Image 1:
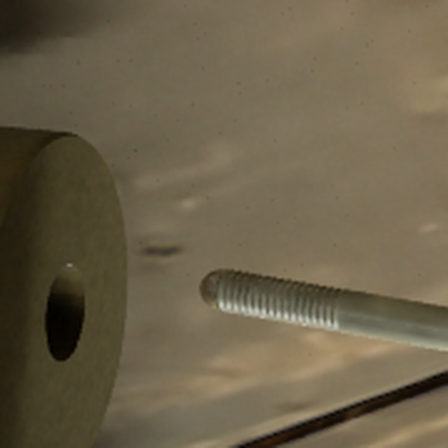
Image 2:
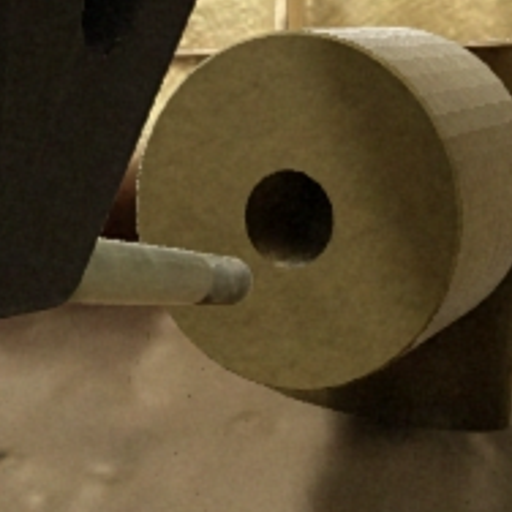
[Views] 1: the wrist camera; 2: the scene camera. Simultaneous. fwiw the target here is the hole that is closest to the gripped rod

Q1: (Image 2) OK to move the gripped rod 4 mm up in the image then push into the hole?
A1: Not yet. Swing the gripped rod's rear end 7.2 degrees down in the image and 12.0 degrees farther from the camera, pivoting on its leading end. Then make that move, and guide it straight in.
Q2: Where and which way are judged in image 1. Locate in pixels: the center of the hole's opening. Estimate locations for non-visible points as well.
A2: (66, 313)
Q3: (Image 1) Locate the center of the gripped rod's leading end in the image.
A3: (204, 286)
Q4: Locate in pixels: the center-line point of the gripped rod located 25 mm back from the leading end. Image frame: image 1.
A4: (427, 325)
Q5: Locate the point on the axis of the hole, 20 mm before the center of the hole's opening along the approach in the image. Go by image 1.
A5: (264, 326)
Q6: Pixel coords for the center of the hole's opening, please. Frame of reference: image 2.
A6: (288, 219)
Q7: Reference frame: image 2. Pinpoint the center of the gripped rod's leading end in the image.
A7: (235, 281)
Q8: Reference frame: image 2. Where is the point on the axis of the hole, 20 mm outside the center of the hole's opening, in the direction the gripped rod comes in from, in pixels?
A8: (206, 246)
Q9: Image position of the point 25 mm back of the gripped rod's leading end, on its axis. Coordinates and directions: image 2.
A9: (153, 275)
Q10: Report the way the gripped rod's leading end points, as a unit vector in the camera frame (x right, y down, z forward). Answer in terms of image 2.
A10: [0.28, -0.18, 0.94]
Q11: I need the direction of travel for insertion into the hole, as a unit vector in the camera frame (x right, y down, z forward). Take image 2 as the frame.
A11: [0.43, -0.34, 0.84]
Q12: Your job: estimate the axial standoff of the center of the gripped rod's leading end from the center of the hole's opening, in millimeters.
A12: 13 mm
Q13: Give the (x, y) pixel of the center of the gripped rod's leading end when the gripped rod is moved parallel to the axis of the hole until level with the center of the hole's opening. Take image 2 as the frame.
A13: (286, 261)
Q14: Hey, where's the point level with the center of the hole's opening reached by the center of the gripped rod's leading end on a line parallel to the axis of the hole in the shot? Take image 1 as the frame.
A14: (77, 277)
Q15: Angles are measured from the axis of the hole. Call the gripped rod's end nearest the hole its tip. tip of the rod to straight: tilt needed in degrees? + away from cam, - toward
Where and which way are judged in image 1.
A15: -12.8°
